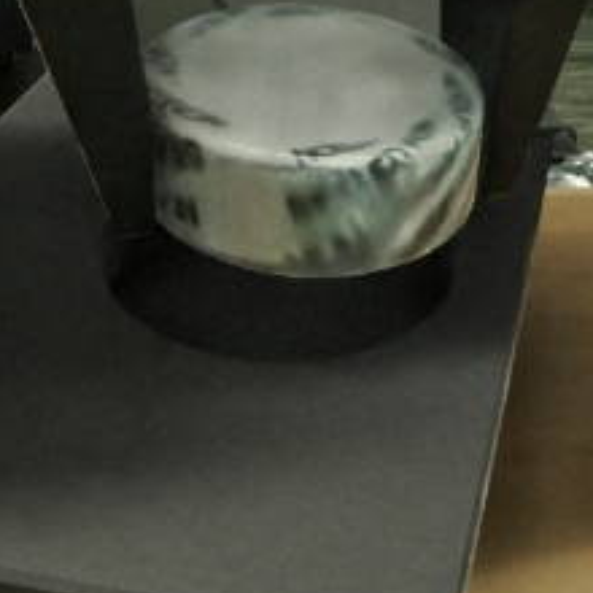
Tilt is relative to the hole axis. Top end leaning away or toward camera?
away
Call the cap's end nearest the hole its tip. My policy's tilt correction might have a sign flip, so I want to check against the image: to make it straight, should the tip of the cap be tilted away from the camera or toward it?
The tip should be tilted away from the camera.
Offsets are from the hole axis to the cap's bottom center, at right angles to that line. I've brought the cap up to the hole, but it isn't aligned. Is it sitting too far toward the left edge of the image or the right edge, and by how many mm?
The right edge, 3 mm
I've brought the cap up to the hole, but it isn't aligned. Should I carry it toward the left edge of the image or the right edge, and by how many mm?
The left edge, 3 mm
